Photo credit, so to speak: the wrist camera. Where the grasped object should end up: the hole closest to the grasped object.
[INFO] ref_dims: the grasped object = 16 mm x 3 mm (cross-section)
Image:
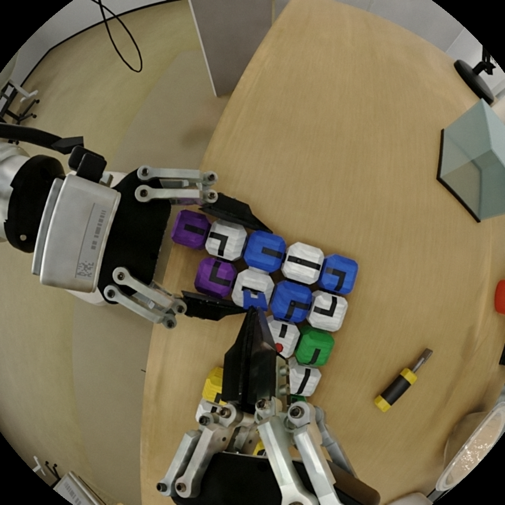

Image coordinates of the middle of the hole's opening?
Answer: (252, 291)
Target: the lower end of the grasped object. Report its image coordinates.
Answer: (253, 292)
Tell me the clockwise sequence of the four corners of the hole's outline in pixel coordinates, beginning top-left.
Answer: (242, 285), (264, 292), (262, 297), (241, 290)
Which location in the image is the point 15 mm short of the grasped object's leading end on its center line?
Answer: (254, 302)
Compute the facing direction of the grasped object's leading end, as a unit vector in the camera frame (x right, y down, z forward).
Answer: [-0.06, -0.31, 0.95]
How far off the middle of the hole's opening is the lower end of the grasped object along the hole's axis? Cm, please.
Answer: Unclear from nearly end-on: about 0 to 0.9 cm. A side view would help.
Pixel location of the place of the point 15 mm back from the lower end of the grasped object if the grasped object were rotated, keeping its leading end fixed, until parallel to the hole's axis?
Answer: (252, 294)
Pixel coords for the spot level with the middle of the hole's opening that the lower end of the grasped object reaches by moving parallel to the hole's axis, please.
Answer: (253, 291)
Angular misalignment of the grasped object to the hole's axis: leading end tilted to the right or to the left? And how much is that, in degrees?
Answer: 5° left
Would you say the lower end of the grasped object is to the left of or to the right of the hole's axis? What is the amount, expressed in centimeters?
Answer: 0.1 cm right
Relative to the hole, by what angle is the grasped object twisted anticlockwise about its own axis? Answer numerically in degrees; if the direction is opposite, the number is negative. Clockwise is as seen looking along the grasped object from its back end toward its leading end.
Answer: +6
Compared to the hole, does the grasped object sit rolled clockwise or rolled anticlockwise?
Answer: anticlockwise
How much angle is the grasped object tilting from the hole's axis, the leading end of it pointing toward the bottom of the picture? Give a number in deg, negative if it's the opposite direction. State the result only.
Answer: -22
